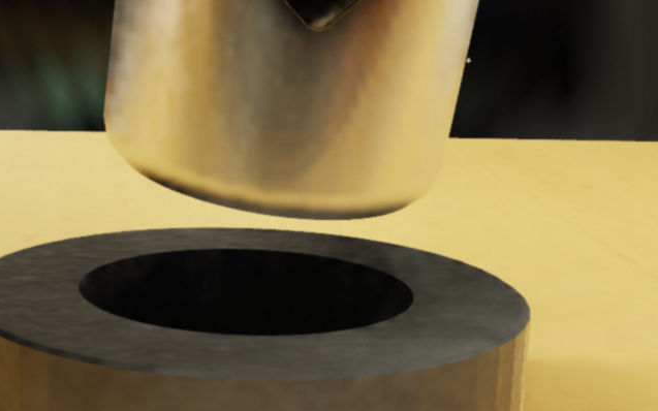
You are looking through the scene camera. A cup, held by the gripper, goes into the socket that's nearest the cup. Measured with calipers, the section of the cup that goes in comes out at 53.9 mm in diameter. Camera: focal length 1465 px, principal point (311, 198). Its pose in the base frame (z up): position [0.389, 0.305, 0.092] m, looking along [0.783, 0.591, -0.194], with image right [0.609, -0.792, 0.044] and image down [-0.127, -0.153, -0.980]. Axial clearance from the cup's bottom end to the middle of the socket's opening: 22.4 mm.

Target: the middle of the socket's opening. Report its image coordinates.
(247, 287)
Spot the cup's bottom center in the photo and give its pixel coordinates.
(268, 168)
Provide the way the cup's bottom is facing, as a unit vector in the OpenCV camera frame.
[-0.16, 0.93, 0.32]
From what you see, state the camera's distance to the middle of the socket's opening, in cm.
24.7 cm
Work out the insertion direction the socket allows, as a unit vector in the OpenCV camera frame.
[-0.04, 0.98, 0.19]
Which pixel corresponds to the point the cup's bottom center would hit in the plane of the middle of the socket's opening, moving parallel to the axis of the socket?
(263, 306)
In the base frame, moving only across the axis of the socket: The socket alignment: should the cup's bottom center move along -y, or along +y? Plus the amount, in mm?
9.3 mm +y
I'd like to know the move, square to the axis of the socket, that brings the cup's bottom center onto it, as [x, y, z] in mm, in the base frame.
[7.0, 9.3, 0.0]
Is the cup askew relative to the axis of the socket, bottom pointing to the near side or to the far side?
far side
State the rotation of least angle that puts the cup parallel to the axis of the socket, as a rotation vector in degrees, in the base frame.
[-10, 2, 0]
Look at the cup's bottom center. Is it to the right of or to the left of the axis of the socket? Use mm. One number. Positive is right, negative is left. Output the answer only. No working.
+2.8
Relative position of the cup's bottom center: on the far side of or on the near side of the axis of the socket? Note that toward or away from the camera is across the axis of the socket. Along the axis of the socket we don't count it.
near side
